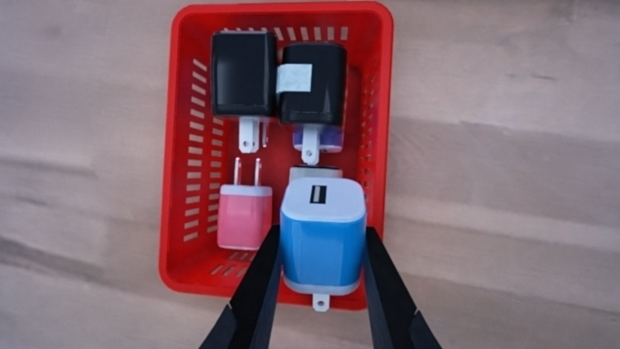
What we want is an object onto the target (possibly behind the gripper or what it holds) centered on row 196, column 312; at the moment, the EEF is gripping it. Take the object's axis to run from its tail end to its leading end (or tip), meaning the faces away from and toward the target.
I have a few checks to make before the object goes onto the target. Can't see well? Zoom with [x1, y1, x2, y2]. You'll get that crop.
[270, 110, 440, 280]
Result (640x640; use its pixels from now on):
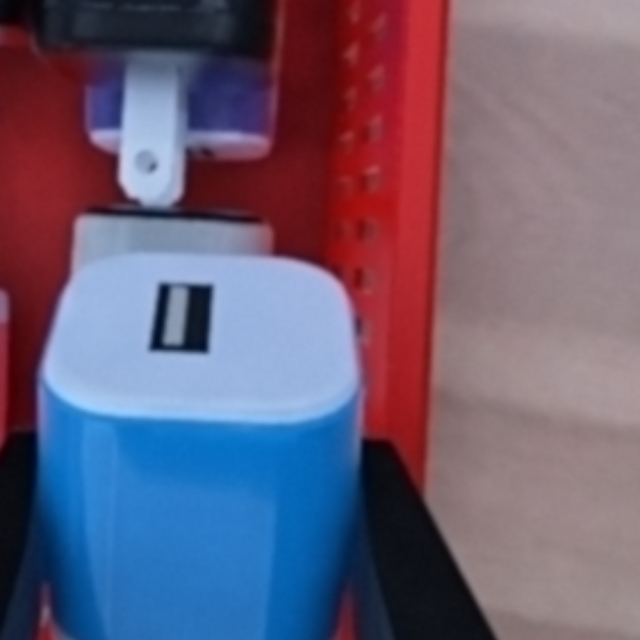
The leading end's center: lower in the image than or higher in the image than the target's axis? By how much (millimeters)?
lower, 4.2 mm
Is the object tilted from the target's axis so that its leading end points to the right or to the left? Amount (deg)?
left, 2.6°
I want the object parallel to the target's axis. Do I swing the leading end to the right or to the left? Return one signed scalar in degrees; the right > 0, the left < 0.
2.6
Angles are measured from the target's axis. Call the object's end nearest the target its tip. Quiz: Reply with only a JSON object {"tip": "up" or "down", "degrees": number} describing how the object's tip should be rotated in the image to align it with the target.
{"tip": "down", "degrees": 28.5}
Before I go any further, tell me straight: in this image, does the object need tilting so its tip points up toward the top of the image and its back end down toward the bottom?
No
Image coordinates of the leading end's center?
(206, 378)
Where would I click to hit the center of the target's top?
(159, 323)
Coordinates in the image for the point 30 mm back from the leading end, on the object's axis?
(193, 562)
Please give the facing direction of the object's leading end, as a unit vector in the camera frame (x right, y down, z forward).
[0.08, -0.47, 0.88]
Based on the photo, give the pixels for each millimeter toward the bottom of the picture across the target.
7.1
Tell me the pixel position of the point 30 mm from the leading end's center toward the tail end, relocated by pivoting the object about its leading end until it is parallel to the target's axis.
(173, 410)
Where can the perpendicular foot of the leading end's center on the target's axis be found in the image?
(117, 340)
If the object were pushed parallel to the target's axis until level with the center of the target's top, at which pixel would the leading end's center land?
(230, 354)
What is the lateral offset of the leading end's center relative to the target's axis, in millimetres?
11.0 mm
